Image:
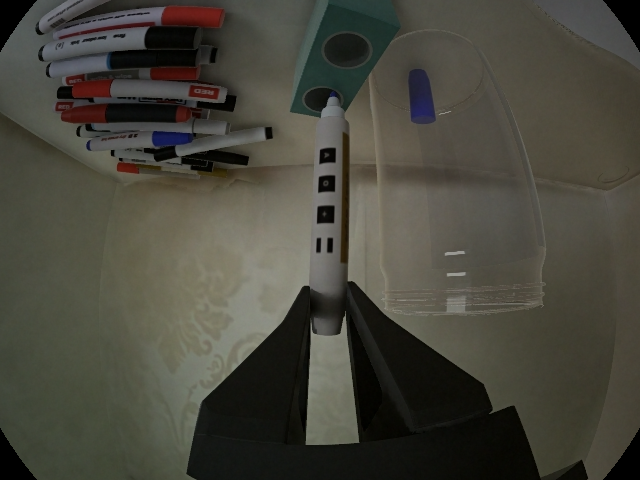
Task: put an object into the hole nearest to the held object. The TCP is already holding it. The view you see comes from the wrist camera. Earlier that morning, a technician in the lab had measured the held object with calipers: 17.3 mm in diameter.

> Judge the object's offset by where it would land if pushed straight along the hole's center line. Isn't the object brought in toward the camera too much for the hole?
Yes

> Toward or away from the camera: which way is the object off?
Toward the camera

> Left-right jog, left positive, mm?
6 mm

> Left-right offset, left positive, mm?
-6 mm

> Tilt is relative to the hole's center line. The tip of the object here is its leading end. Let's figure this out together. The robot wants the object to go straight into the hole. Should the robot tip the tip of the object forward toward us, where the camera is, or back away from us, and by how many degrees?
Back away from us, 4 degrees.
